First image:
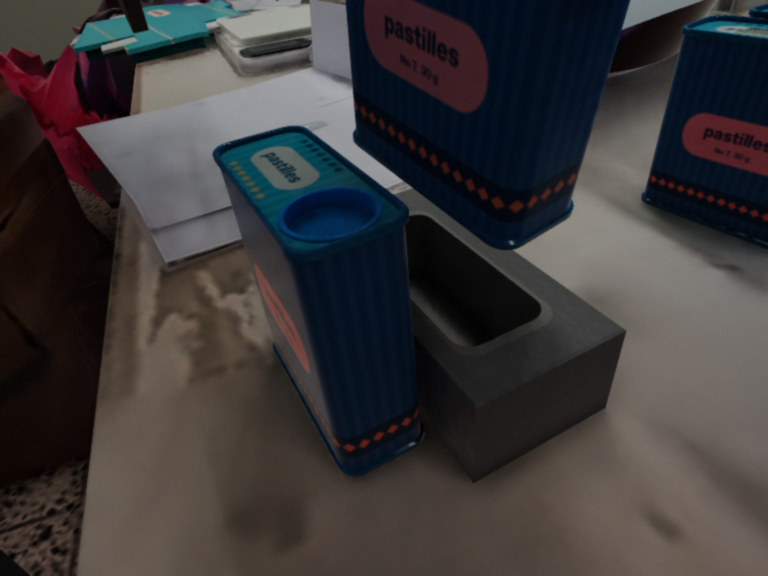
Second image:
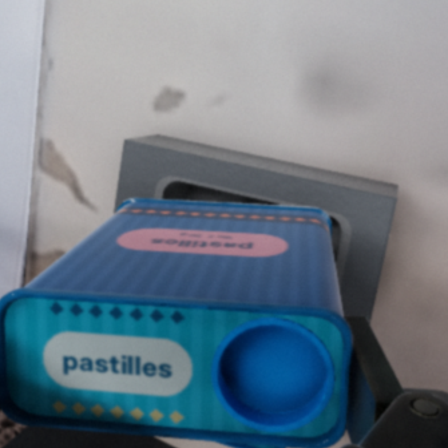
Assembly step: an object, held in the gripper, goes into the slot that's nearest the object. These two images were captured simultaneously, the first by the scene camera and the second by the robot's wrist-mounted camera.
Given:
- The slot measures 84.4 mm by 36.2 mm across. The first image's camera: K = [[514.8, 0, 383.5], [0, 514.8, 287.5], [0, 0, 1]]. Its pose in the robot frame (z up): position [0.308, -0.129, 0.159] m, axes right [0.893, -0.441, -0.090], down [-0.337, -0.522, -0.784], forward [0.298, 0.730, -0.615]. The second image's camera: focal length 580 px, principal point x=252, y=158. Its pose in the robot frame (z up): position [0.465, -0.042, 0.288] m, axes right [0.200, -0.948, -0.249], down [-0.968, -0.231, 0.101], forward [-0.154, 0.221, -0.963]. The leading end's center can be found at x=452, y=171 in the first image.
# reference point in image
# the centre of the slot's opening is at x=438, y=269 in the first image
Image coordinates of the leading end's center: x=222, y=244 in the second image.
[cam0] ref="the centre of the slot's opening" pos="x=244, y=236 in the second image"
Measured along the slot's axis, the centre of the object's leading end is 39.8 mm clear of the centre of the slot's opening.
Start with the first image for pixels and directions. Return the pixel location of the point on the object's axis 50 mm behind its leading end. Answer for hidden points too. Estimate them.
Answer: x=464, y=17
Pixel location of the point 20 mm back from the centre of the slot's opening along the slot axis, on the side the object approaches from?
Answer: x=437, y=225
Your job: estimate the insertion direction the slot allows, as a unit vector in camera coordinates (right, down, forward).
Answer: [0.09, 0.78, 0.61]
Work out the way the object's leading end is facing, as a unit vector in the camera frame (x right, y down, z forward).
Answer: [0.03, 0.67, 0.74]
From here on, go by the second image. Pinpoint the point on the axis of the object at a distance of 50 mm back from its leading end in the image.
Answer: x=200, y=296
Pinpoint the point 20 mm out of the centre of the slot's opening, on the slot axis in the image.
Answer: x=232, y=247
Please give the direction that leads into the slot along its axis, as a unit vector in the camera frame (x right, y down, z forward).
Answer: [0.25, -0.10, 0.96]
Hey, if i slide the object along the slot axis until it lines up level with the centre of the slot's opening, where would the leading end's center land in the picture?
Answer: x=249, y=223
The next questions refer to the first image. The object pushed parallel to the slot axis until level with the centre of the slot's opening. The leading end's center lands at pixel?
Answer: x=453, y=265
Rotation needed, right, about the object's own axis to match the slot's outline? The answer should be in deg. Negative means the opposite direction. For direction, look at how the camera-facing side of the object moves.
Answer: -8
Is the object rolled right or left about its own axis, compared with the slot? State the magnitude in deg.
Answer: right, 8 deg
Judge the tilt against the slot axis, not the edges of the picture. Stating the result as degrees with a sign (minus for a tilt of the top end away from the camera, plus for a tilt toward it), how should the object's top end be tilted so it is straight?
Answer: -9°
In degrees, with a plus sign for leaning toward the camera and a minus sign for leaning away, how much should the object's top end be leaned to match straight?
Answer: -9°
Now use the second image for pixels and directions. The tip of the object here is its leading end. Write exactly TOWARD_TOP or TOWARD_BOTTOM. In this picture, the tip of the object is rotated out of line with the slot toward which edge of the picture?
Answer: TOWARD_TOP
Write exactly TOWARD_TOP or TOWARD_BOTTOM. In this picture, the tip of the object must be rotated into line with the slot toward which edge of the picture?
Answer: TOWARD_BOTTOM
